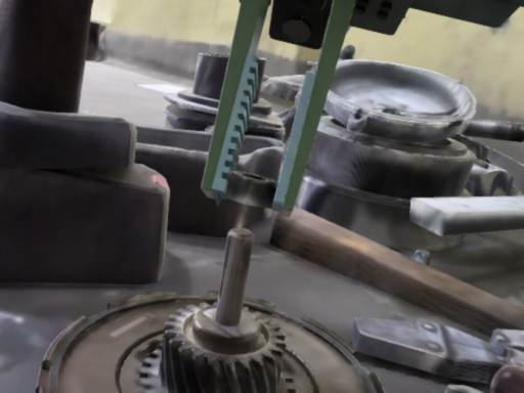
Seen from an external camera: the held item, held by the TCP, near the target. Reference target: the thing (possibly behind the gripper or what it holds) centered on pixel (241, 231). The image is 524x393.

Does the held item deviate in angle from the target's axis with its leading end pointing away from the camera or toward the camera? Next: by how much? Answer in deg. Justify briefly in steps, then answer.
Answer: If it were straight, the held item would be seen about 73° from end-on
It's seen about 81° from end-on
Its rear end leans 81 - 73 = 8° away from the camera, so its leading end points toward the camera
Answer: toward, 8°

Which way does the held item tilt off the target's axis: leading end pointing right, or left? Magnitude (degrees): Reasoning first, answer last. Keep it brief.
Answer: Leading end at [248, 200]
10 mm back along its center line: [255, 172]
If it were straight, that would be at [252, 172]
The difference has a component of 2.3 px right
At about 2.97 px/mm, that's 2.3 / 2.97 = 0.8 mm
Its rear end leans asin(0.8 / 10) = 5° that way, so its leading end points left
Answer: left, 5°

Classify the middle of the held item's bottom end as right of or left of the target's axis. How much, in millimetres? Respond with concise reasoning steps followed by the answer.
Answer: Leading end at [248, 200], target at [241, 231]
Gap along the axis ≈ 11.2 mm
Pushed straight on, it lands at [243, 231]
Its miss has a component of 1.6 px right
Scale that way ≈ 2.89 px/mm
Offset = 1.6 / 2.89 = 0.6 mm
Answer: right, 0.6 mm

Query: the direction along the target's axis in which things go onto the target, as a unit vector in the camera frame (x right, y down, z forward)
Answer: [-0.16, 0.95, 0.27]

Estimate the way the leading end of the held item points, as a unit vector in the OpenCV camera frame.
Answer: [-0.24, 0.96, 0.14]

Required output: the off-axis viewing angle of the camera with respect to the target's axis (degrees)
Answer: 70°

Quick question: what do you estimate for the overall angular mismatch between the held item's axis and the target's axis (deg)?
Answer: 9°
